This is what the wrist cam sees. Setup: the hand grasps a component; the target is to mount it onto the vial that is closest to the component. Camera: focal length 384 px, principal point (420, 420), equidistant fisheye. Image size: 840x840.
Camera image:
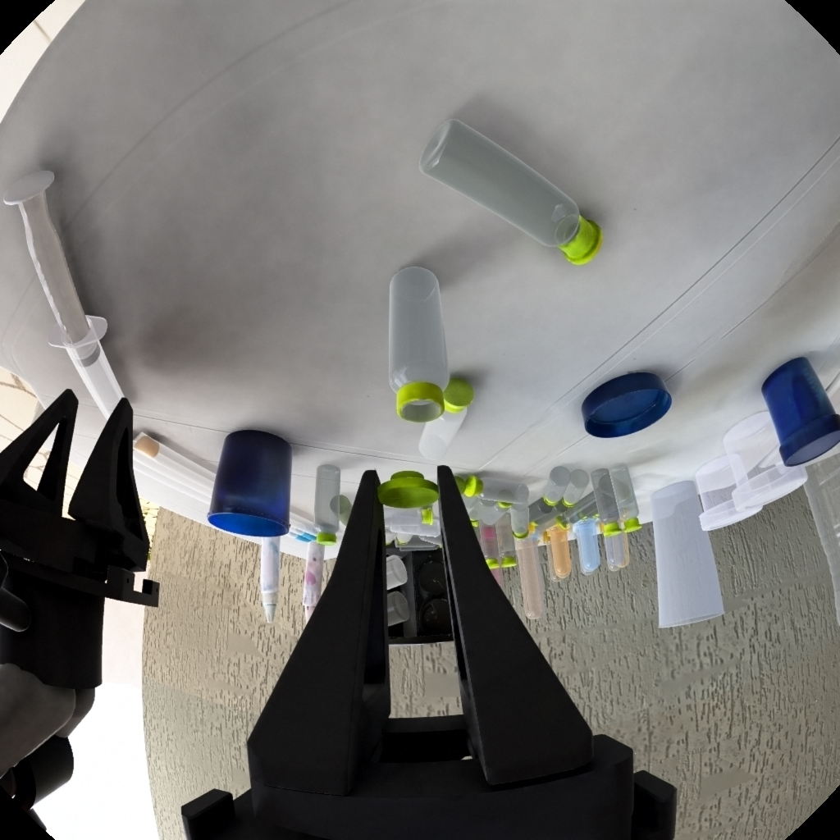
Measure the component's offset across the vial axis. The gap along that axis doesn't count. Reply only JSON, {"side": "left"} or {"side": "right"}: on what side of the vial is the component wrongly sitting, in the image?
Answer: {"side": "left"}
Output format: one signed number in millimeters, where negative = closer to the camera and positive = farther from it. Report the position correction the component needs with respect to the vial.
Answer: -5
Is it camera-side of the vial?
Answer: No.
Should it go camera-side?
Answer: Yes.
